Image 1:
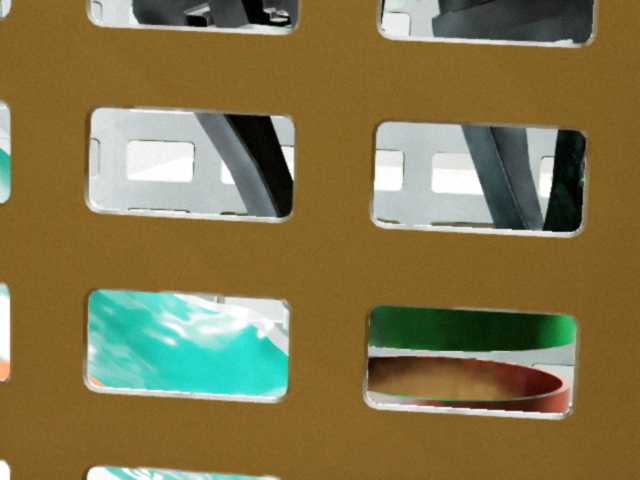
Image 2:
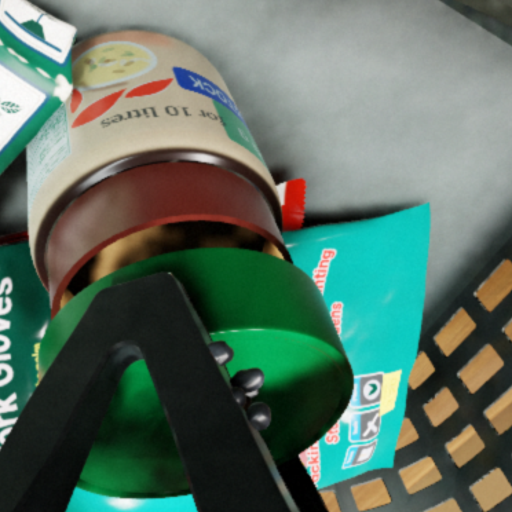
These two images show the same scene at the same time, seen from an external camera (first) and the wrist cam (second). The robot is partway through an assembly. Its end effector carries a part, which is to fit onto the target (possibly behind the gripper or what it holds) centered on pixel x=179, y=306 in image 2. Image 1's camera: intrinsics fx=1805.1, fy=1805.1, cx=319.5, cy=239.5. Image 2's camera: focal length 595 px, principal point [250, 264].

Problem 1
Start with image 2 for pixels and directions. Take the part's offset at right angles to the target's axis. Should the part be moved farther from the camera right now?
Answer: No
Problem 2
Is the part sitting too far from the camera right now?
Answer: Yes
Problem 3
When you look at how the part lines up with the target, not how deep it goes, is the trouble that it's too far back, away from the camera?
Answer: Yes
